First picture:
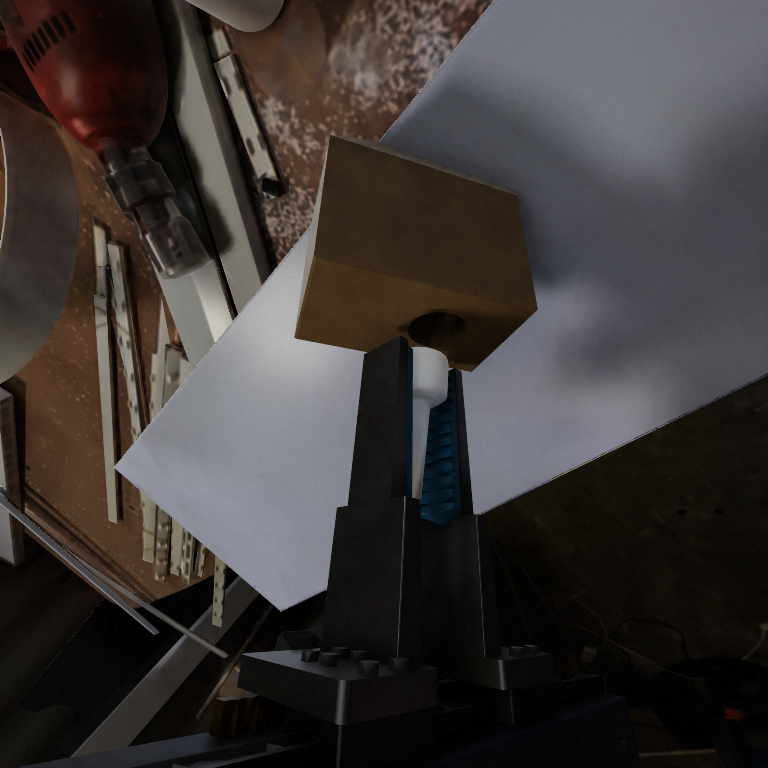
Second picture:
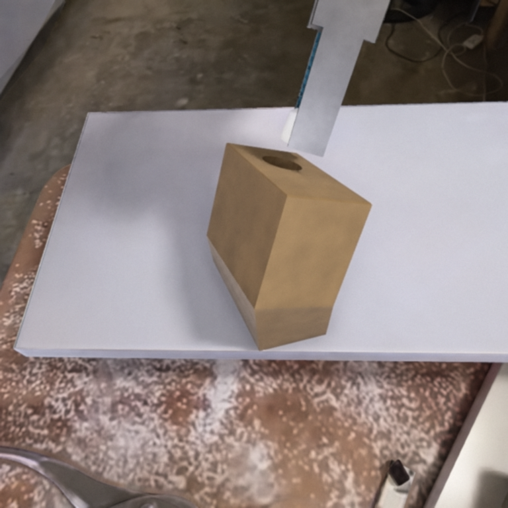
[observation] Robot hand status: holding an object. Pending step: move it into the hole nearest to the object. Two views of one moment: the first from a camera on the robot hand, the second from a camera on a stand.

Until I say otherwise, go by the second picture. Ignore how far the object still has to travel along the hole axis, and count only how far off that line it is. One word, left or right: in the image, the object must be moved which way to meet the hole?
left
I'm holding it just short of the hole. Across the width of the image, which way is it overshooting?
To the right.
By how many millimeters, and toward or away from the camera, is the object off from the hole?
3.5 mm toward the camera.
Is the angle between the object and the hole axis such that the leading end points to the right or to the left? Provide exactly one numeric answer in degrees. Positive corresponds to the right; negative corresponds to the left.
-4
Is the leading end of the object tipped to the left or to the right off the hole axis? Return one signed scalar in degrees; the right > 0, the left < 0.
-4
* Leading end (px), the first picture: (419, 360)
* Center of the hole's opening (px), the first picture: (437, 330)
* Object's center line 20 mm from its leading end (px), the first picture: (416, 415)
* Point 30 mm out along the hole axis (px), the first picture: (440, 408)
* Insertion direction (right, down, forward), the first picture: [0.02, -0.89, 0.46]
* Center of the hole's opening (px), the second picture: (282, 163)
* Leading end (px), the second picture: (298, 144)
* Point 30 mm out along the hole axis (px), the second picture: (298, 102)
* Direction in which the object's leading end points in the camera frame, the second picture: [-0.31, 0.85, 0.43]
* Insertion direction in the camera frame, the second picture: [-0.24, 0.87, 0.43]
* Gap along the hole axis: 11.9 mm
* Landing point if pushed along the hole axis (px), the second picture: (292, 167)
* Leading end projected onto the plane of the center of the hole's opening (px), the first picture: (418, 331)
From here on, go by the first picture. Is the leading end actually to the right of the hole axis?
No
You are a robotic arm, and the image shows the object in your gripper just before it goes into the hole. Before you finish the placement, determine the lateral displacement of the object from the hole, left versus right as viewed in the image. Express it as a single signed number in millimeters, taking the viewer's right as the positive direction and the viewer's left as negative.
-6.5 mm
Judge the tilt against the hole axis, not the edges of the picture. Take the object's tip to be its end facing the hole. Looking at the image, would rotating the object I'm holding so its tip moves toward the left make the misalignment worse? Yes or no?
No
